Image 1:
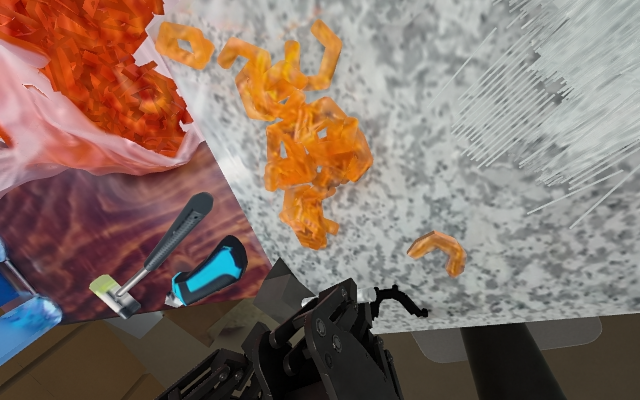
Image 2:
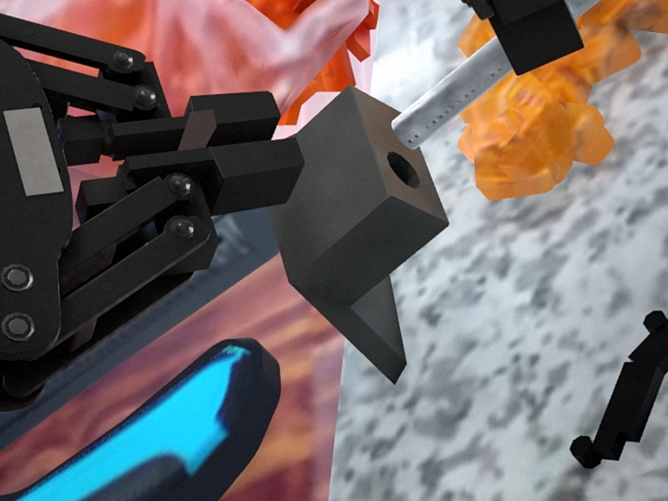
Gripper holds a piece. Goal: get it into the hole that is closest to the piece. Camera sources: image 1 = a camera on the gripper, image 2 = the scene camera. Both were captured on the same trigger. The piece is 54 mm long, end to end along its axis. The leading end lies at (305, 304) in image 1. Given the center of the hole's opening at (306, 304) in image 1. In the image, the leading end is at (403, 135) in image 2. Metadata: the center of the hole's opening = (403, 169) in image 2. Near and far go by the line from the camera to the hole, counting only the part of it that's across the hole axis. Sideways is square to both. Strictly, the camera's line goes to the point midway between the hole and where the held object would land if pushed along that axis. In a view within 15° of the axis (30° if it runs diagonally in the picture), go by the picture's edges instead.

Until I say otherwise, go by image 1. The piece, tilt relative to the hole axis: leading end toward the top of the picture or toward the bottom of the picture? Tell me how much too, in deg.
0.4 degrees down

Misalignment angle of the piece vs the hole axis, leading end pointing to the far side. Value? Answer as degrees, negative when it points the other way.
-1.8

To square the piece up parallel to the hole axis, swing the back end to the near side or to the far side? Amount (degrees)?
1.8 degrees to the near side

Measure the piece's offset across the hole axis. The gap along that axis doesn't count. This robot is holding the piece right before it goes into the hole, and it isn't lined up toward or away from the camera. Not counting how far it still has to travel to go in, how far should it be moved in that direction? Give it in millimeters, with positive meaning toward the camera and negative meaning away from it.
-5.9 mm

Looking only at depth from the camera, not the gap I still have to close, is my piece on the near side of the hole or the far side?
It's on the near side.
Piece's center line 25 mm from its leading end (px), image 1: (333, 300)
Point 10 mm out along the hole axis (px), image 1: (316, 303)
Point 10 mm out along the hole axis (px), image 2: (435, 142)
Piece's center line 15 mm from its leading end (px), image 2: (454, 94)
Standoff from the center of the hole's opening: 5.1 mm
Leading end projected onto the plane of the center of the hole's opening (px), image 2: (388, 148)
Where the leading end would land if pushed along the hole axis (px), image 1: (300, 305)

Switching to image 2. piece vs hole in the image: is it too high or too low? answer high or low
high

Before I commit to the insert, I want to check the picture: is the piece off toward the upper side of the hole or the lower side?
It's off toward the upper side in the picture.
